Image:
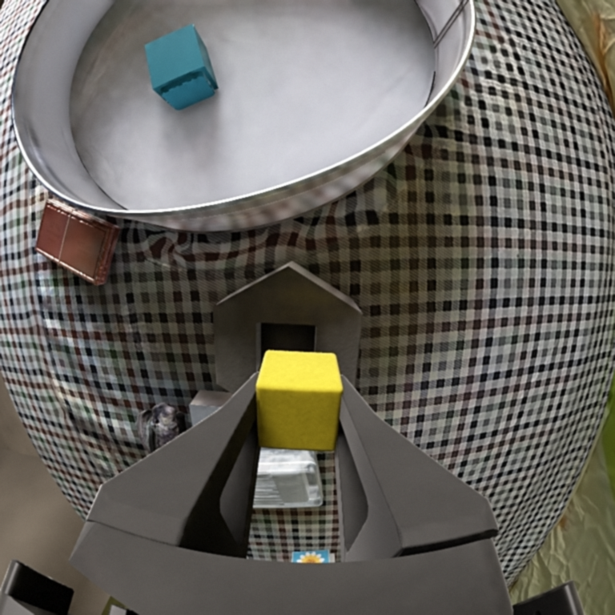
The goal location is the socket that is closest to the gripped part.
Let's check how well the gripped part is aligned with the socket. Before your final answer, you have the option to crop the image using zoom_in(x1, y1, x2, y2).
zoom_in(210, 270, 390, 450)
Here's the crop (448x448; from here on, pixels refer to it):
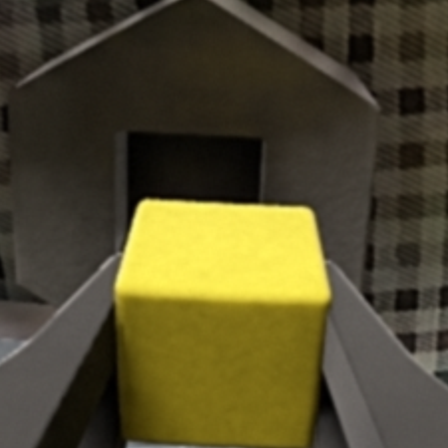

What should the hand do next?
Tilt the gripped part's tail end 4° toward the viewer, pivoting on its leading end. Move the gripped part 8.0 mm to the left and 1.8 mm away from the viewer. Then slide it straight in.

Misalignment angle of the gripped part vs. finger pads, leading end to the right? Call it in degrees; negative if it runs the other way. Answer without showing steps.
0

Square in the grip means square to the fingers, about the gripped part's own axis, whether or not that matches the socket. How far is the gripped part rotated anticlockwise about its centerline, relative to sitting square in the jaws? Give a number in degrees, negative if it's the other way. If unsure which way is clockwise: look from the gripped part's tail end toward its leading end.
-1

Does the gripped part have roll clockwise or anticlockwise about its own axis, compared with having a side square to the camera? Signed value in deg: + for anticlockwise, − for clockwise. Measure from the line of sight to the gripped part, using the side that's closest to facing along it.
1

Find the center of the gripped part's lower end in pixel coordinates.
x=223, y=276

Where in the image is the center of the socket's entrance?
x=188, y=204

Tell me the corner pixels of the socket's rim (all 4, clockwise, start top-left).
x=114, y=130, x=266, y=137, x=258, y=273, x=115, y=266

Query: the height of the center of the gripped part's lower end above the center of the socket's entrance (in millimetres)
34.8 mm

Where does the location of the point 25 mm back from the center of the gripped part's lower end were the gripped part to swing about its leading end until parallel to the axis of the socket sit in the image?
x=218, y=359

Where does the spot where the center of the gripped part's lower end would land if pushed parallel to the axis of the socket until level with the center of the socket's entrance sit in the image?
x=227, y=201

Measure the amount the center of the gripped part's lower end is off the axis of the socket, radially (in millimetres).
8.2 mm
